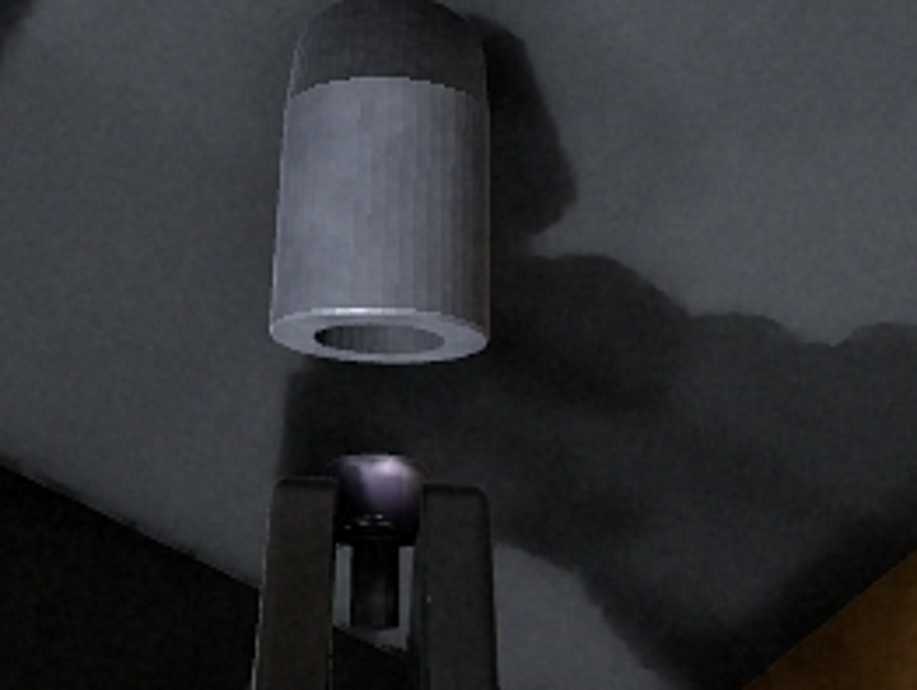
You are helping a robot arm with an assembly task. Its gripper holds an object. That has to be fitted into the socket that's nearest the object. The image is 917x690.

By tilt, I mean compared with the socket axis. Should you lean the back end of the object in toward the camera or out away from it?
away
